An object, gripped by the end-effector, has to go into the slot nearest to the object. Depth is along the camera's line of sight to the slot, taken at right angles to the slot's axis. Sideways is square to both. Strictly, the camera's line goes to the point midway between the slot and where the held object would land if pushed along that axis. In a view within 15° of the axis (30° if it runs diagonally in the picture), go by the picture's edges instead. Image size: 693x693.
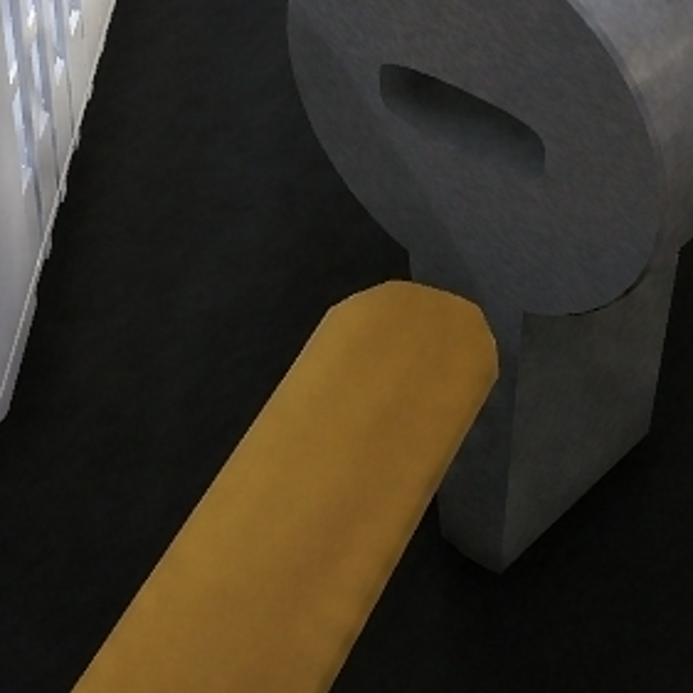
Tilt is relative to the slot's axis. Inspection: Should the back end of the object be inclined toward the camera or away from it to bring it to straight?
The back end should be inclined 7° away from the camera.
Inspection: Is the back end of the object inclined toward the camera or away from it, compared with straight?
The back end is inclined 7° toward the camera.
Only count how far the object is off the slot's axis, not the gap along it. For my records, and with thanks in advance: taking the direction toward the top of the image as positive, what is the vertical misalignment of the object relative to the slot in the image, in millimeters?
-13.8 mm
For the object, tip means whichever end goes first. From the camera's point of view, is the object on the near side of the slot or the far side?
The far side.
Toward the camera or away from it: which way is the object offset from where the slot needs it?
Away
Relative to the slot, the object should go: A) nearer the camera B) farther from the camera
A
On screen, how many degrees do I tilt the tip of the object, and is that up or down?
15°, down
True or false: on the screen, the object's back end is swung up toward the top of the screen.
False
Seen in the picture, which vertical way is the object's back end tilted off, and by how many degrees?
Down, 15°
